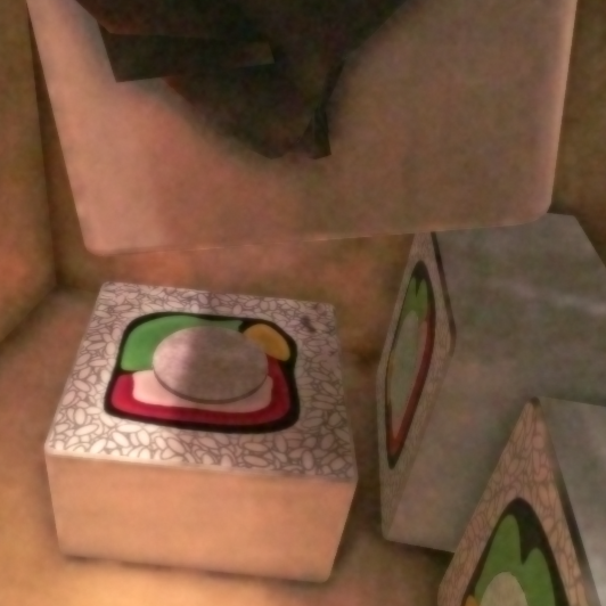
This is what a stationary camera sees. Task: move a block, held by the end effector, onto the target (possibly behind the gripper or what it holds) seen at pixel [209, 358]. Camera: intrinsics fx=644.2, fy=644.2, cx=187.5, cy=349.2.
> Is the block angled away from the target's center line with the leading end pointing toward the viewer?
yes
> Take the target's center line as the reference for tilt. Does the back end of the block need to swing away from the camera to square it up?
No
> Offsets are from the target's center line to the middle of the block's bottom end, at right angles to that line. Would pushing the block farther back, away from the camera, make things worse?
No
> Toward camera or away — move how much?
3 mm away from the camera.
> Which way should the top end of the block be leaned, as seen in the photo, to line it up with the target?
Right
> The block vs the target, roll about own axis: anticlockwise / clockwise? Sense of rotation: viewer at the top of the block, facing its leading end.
clockwise
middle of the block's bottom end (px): [307, 186]
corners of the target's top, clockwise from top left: [102, 277], [333, 294], [361, 475], [40, 447]
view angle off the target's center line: 51 degrees
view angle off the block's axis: 74 degrees
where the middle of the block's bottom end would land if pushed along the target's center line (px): [276, 383]
